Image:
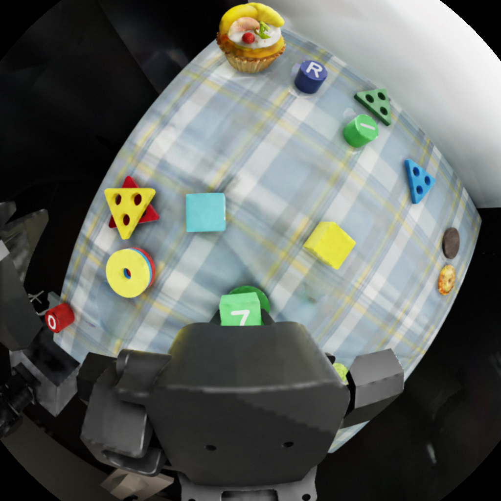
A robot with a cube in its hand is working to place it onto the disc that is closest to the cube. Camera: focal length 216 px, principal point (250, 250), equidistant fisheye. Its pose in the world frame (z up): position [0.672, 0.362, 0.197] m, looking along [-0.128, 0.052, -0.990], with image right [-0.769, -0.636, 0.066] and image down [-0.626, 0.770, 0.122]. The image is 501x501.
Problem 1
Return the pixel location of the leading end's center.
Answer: (240, 309)
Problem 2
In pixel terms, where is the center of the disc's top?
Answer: (246, 310)
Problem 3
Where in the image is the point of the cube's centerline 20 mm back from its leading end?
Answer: (241, 317)
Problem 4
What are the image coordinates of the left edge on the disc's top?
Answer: (223, 311)
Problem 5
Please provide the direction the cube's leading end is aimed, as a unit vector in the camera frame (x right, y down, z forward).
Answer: [-0.06, -0.04, 1.00]
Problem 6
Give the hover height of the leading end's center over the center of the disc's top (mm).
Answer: 12.4
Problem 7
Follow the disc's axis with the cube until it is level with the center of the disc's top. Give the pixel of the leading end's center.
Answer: (240, 304)
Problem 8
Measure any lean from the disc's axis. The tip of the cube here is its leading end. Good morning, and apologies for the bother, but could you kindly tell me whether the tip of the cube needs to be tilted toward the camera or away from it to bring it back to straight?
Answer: Toward
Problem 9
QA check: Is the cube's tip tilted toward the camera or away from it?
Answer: The tip is tilted 5° away from the camera.
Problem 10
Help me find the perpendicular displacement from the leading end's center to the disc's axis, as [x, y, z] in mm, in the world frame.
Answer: [-8.0, 0.5, 0.0]
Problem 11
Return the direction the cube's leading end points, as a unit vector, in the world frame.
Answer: [-0.05, 0.06, -1.00]
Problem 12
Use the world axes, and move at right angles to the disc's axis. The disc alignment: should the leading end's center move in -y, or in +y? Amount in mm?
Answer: 0.5 mm +y
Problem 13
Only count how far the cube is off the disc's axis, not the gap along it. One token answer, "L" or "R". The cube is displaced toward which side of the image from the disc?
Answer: L
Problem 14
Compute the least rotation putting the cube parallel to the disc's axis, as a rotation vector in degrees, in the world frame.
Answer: [-3, -3, 0]
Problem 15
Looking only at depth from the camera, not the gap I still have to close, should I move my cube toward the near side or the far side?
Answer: Toward the far side.
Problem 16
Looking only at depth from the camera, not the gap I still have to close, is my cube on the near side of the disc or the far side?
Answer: It's on the near side.
